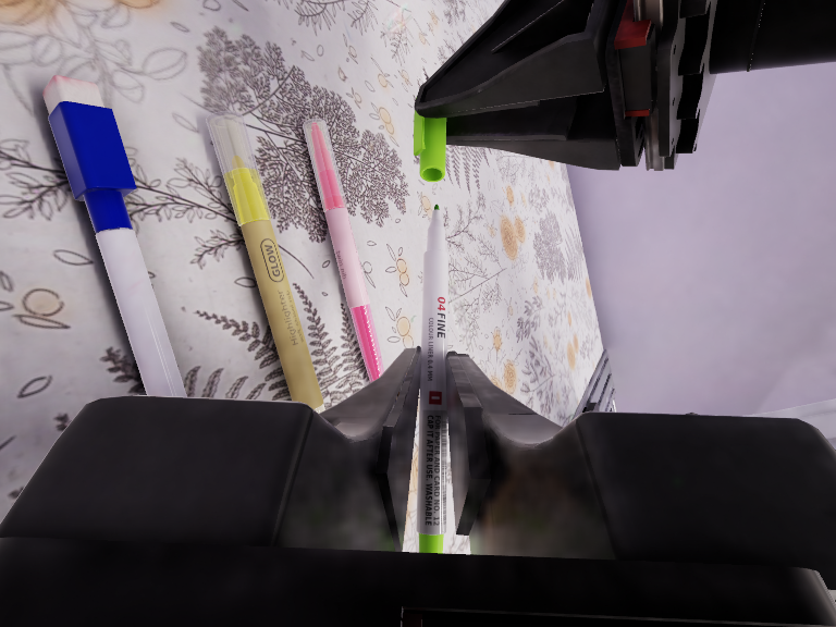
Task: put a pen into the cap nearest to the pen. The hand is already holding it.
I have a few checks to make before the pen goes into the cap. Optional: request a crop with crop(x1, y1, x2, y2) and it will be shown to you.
crop(350, 130, 500, 280)
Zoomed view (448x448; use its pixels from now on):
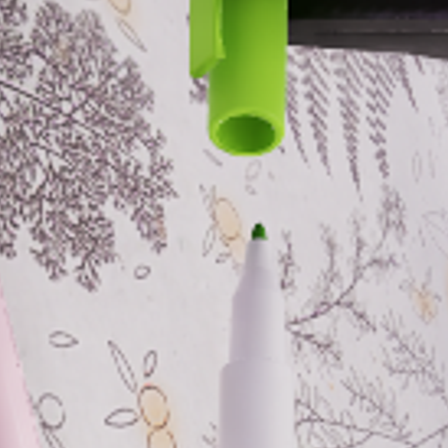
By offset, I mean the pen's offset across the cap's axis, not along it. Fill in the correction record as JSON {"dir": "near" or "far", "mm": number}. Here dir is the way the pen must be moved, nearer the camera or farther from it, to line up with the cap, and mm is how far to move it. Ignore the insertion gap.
{"dir": "near", "mm": 4}
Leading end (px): (259, 222)
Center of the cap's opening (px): (246, 133)
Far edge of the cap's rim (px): (245, 151)
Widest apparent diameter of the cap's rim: 58 px
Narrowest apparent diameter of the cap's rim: 36 px
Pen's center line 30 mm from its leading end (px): (255, 416)
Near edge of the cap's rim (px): (246, 115)
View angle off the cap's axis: 54°
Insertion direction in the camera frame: [0.03, -0.96, 0.29]
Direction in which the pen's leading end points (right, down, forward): [0.03, -0.96, 0.28]
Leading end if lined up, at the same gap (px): (244, 208)
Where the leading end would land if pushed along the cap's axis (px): (260, 149)
